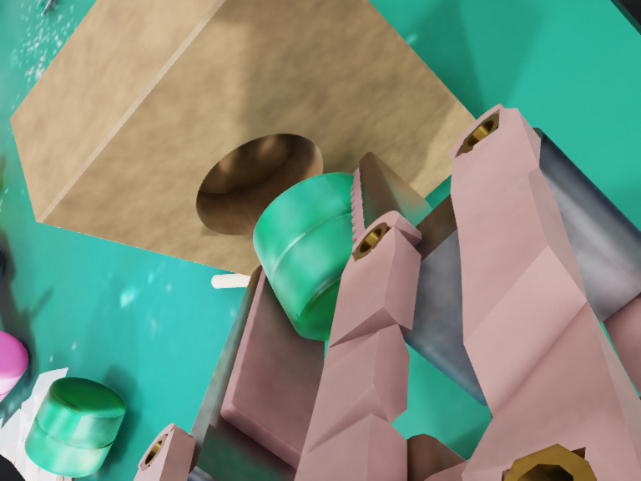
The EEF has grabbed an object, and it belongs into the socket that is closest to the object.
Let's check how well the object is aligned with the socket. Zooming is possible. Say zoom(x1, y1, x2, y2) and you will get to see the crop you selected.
zoom(170, 70, 460, 360)
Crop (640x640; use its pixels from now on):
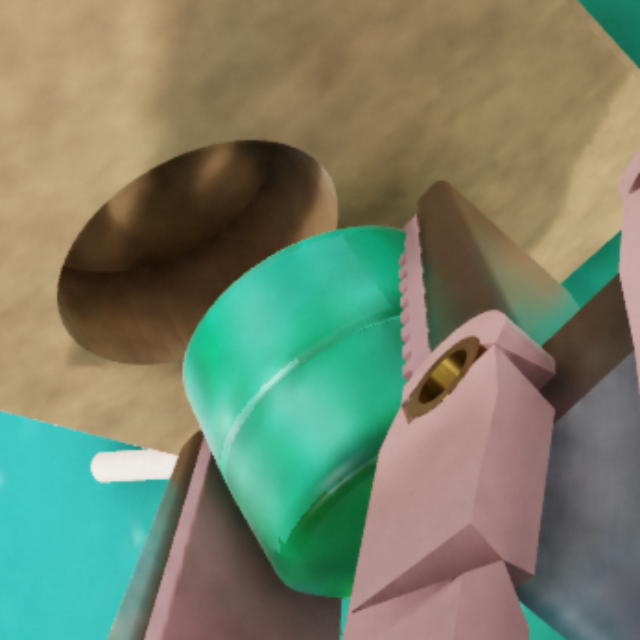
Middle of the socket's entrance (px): (202, 260)
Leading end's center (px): (311, 325)
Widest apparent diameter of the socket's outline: 305 px
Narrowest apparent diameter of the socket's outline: 190 px
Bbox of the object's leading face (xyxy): [178, 219, 435, 418]
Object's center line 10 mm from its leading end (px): (350, 392)
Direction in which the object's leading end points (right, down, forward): [-0.43, -0.74, 0.52]
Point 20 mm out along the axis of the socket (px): (278, 394)
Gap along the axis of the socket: 1.05 cm
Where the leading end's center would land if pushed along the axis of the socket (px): (271, 260)
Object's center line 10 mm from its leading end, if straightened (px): (351, 391)
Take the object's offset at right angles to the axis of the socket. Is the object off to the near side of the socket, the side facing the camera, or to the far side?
far
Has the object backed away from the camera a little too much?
Yes
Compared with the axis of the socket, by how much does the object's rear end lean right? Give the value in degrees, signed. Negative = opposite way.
-1
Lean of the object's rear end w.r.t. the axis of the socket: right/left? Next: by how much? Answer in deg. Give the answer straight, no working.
1° left
